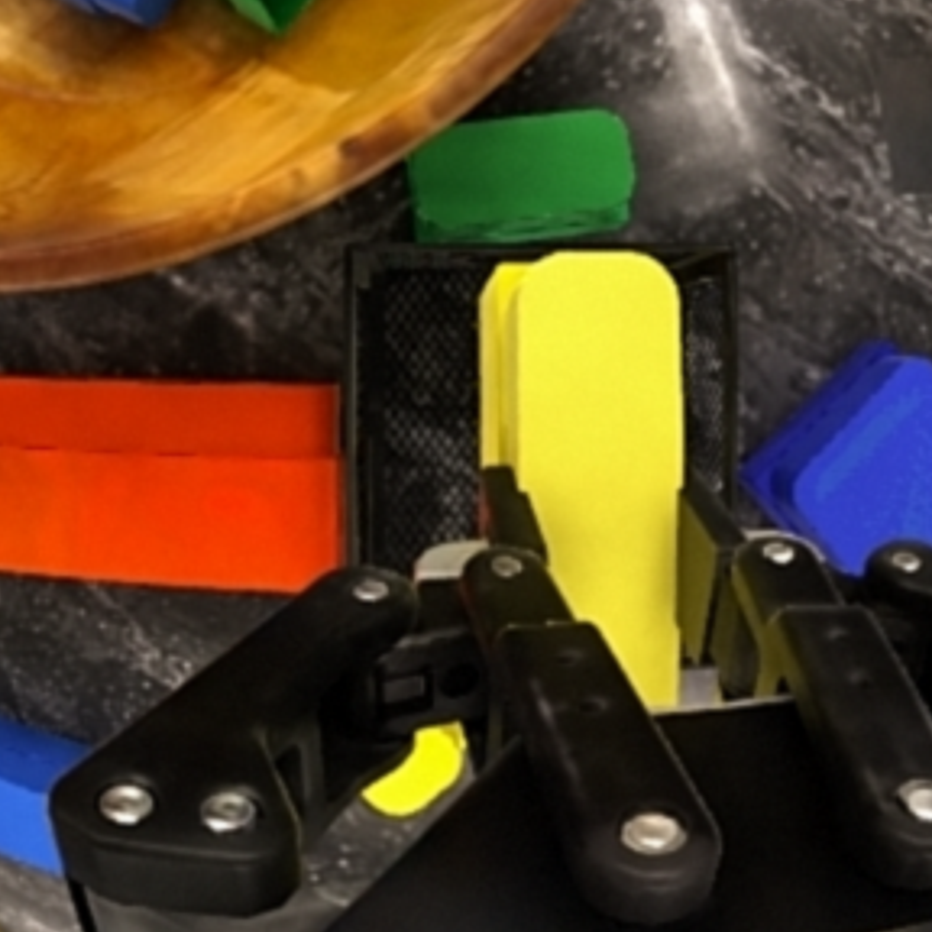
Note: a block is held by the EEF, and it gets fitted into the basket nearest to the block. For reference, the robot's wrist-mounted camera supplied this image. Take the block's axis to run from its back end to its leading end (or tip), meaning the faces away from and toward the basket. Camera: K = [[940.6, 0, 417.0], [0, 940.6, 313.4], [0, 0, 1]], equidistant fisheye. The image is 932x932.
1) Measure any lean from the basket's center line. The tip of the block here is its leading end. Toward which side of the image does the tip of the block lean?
Left
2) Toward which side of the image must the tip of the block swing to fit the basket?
Right
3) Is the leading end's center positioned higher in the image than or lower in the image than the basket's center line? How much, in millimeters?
Lower, 5.8 mm
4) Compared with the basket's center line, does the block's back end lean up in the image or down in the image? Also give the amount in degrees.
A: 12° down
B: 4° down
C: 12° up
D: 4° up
D
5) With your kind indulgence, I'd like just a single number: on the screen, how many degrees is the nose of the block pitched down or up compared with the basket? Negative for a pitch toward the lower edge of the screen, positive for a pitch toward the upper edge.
-4°
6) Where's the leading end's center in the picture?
[549, 498]
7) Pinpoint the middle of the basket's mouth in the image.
[546, 465]
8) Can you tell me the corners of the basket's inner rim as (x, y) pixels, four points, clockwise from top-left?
[351, 249], [729, 249], [723, 661], [355, 672]
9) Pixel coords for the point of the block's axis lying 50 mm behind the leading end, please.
[594, 518]
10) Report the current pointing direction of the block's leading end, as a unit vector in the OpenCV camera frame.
[-0.02, 0.12, 0.99]
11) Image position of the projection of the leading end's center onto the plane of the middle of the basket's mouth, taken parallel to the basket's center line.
[541, 488]
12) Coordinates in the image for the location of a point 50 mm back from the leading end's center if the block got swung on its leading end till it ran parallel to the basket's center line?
[583, 539]
